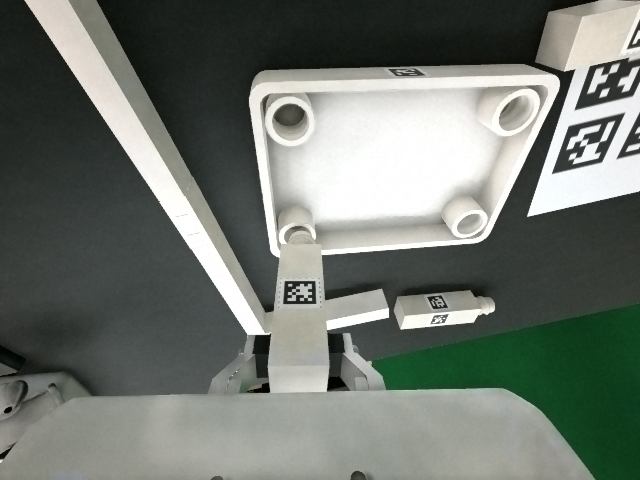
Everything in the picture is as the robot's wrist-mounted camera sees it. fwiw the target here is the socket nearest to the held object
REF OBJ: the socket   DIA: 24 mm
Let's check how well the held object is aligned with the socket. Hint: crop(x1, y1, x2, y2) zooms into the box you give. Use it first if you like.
crop(230, 160, 380, 310)
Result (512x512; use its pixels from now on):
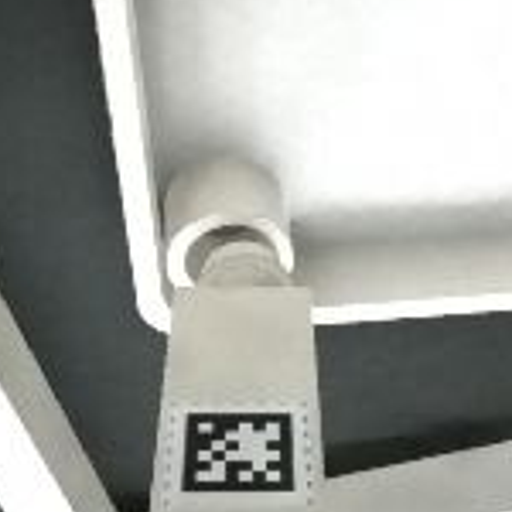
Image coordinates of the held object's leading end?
(243, 272)
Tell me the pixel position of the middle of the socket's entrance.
(231, 262)
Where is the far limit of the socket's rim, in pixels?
(235, 297)
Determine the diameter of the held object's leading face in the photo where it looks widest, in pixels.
81 px
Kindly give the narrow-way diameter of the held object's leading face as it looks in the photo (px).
65 px
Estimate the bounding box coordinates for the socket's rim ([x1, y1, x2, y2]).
[184, 225, 278, 297]
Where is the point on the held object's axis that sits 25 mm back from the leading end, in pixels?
(242, 336)
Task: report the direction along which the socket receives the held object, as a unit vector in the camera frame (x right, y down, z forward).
[-0.11, -0.65, 0.75]
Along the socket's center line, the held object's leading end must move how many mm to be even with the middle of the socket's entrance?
8.7 mm
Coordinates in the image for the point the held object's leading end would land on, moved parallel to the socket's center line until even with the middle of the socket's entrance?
(241, 250)
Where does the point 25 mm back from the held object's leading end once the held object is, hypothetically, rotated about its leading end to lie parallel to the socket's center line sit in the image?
(250, 343)
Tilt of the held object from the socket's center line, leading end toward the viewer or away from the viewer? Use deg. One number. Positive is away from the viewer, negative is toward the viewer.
5
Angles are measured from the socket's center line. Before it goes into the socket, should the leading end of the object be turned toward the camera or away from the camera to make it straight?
toward
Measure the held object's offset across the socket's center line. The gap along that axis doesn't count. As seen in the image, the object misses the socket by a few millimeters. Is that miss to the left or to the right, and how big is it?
To the right, 2.7 mm
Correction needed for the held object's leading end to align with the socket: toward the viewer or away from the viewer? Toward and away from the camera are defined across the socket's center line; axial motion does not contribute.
Away
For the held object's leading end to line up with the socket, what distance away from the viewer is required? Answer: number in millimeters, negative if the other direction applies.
3.7
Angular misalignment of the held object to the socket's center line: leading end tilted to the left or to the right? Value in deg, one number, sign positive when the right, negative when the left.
4
